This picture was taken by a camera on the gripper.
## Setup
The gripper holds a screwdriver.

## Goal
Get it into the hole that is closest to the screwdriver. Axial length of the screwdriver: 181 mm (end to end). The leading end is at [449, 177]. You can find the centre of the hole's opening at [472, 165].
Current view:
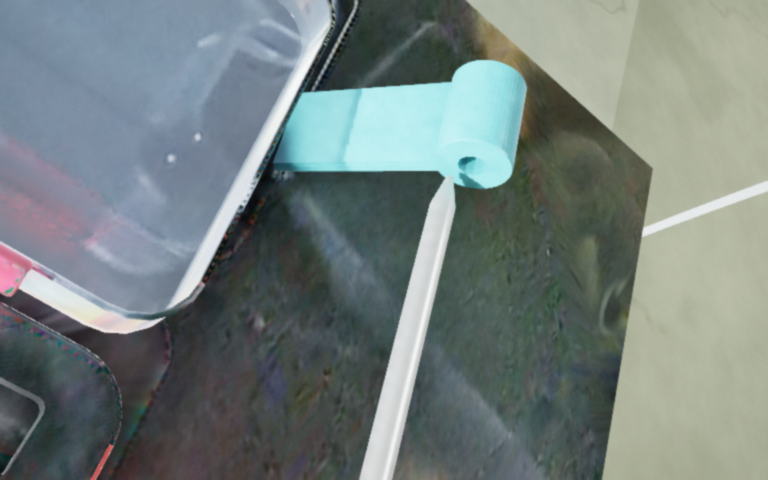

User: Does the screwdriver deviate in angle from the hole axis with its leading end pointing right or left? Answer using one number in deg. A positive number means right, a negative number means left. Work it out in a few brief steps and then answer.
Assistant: Leading end at [449, 177]
50 mm back along its center line: [396, 384]
If it were straight, that would be at [403, 391]
The difference has a component of 7.8 px left
At about 5.36 px/mm, that's 7.8 / 5.36 = 1.5 mm
Its rear end leans asin(1.5 / 50) = 2° that way, so its leading end points right
=> 2
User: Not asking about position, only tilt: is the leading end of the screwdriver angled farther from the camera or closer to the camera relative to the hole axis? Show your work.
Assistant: If it were straight, the screwdriver would be seen about 55° from end-on
It's seen about 52° from end-on
Its rear end leans 55 - 52 = 3° closer to the camera, so its leading end points farther from the camera
=> farther
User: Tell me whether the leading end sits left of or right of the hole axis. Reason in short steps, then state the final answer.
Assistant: Leading end at [449, 177], hole at [472, 165]
Gap along the axis ≈ 3.2 mm
Pushed straight in, it lands at [452, 165]
Its miss has a component of 20.1 px left
Scale that way ≈ 4.54 px/mm
Offset = 20.1 / 4.54 = 4.4 mm
=> left
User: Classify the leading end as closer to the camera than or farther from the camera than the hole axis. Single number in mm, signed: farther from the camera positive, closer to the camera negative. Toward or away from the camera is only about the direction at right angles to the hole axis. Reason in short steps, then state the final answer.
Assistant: Leading end at [449, 177], hole at [472, 165]
Gap along the axis ≈ 3.2 mm
Pushed straight in, it lands at [452, 165]
Its miss has a component of 4.0 px farther from the camera
Scale that way ≈ 2.65 px/mm
Offset = 4.0 / 2.65 = 1.5 mm
=> 1.5
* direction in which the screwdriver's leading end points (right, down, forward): [0.24, -0.81, 0.53]
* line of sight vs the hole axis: 54°
